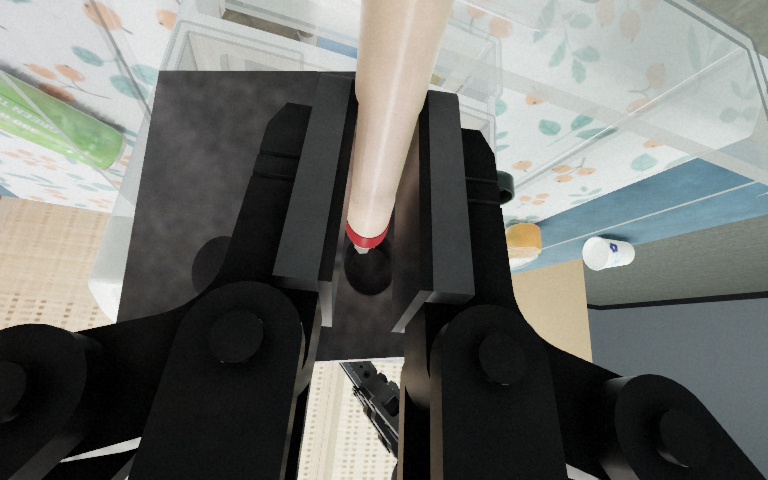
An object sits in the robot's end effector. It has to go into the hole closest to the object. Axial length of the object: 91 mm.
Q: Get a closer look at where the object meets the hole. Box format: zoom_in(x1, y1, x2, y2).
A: zoom_in(240, 110, 480, 350)
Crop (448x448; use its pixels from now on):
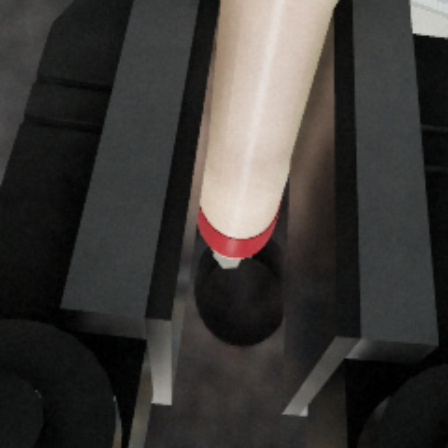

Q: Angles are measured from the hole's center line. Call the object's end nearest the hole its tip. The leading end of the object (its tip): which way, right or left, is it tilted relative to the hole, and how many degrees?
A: Left, 4°

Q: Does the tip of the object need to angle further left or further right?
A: Further right

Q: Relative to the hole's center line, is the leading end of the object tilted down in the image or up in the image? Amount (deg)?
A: Down, 10°

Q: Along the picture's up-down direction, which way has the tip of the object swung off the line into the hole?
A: Downward

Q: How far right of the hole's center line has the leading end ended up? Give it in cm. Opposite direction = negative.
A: -0.23

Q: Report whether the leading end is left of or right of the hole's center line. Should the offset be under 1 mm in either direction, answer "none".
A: Left

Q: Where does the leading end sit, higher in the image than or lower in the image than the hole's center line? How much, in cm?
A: Higher, 0.48 cm

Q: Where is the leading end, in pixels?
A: (229, 250)

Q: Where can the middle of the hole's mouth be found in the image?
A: (243, 285)

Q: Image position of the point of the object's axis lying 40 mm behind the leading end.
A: (260, 80)

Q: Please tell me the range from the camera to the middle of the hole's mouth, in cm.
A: 10.5 cm

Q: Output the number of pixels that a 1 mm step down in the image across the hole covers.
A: 6.0

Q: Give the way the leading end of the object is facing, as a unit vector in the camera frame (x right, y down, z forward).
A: [-0.13, 0.45, 0.88]

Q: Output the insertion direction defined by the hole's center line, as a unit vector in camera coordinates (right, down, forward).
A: [-0.06, 0.29, 0.96]

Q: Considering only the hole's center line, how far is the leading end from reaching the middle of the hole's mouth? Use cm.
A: Can't tell exactly when looking along the axis: about 0.00 to 0.80 cm. A look from the side would help.

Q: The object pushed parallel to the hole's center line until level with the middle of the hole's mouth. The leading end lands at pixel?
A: (229, 256)
